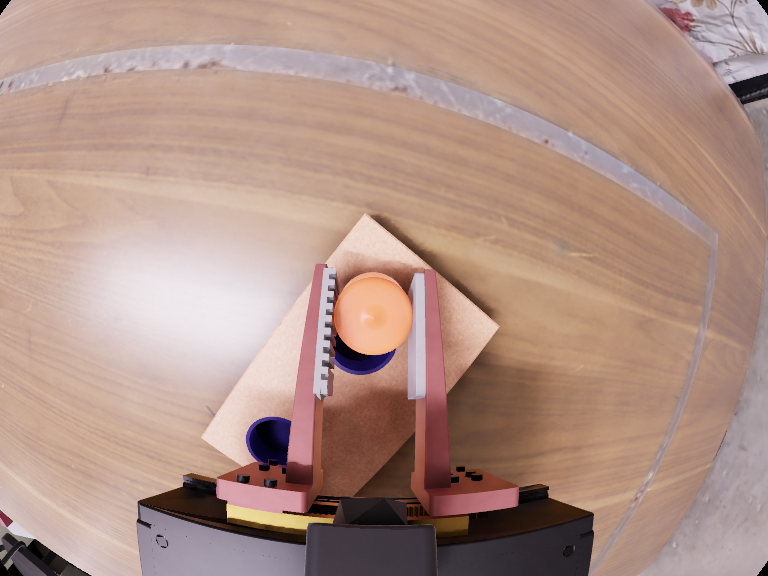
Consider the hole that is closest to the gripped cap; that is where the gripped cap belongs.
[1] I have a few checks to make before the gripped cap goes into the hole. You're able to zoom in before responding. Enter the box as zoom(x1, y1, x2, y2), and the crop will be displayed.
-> zoom(260, 210, 480, 430)
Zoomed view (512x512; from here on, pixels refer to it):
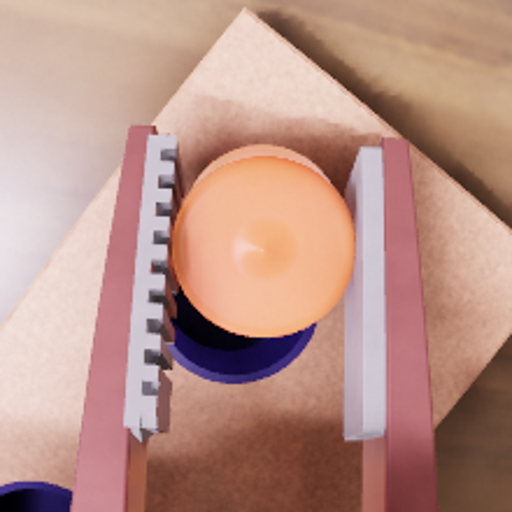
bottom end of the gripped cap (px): (262, 223)
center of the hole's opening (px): (236, 303)
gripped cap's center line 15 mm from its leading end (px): (263, 238)
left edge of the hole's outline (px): (159, 305)
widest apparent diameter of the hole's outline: 152 px
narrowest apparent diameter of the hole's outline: 145 px
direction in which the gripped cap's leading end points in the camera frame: [-0.04, -0.10, 0.99]
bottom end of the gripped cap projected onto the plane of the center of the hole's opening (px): (259, 219)
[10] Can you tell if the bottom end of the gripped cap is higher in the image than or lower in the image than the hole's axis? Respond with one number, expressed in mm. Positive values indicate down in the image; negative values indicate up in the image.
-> -15.6
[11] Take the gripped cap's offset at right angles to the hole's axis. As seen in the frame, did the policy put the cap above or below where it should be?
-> Above
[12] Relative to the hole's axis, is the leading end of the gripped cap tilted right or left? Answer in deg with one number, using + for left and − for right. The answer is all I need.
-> -5.4
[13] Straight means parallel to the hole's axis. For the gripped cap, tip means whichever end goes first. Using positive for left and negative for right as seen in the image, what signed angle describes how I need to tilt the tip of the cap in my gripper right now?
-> 5.4°
